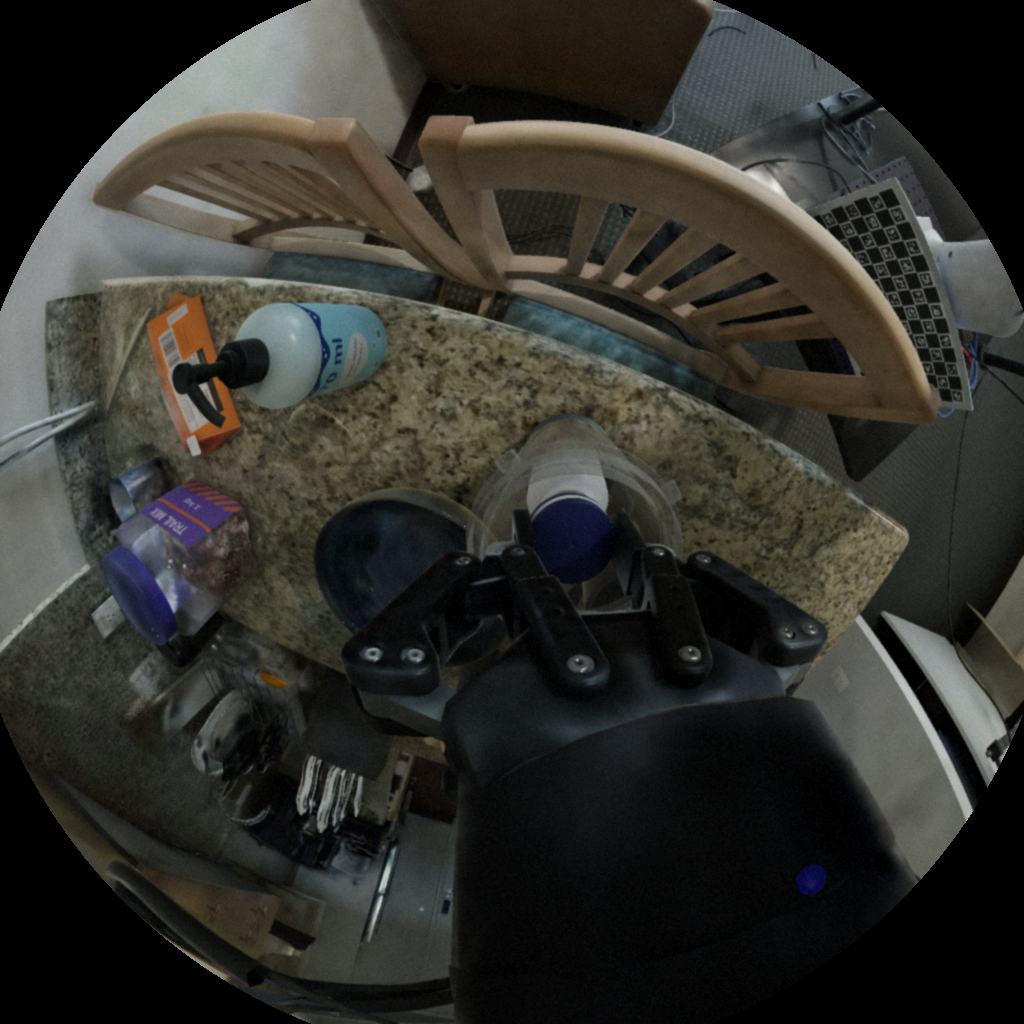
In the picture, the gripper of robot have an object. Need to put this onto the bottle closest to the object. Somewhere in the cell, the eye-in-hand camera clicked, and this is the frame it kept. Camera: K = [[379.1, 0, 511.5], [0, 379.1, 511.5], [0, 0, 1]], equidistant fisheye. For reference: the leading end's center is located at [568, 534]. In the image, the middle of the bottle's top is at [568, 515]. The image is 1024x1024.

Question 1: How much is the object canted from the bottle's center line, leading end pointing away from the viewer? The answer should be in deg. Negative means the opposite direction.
9
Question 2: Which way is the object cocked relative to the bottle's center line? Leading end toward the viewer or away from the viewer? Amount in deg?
9° away
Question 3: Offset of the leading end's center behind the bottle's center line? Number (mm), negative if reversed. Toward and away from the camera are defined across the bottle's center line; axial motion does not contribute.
-8.8
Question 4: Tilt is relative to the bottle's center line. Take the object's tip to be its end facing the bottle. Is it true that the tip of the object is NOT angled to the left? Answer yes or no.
no
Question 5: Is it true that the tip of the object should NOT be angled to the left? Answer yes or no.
yes
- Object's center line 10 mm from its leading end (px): [571, 541]
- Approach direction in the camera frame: [0.11, -0.45, 0.89]
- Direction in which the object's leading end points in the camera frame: [-0.01, -0.29, 0.96]
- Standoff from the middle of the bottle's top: 36.1 mm
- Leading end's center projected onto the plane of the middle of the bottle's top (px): [567, 501]
